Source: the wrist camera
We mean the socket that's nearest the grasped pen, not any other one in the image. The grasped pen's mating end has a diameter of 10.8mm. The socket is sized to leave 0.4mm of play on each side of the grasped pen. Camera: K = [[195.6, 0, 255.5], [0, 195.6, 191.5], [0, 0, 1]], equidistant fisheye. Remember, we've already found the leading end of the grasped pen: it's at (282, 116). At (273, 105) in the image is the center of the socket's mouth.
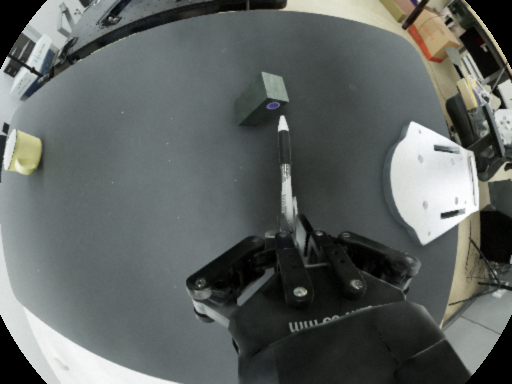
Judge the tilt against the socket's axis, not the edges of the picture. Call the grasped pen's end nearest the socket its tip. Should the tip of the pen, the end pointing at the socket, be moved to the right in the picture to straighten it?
No
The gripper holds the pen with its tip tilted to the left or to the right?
The tip is tilted to the right.
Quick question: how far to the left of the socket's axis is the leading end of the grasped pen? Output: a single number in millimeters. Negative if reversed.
-7
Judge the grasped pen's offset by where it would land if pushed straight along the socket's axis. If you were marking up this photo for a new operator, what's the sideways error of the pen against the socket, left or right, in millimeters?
Right, 7 mm
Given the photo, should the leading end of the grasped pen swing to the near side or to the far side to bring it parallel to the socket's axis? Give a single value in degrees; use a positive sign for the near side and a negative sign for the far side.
8
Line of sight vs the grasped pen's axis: 58°
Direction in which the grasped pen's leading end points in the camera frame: [-0.01, -0.98, 0.17]
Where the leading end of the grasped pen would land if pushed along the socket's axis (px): (279, 104)
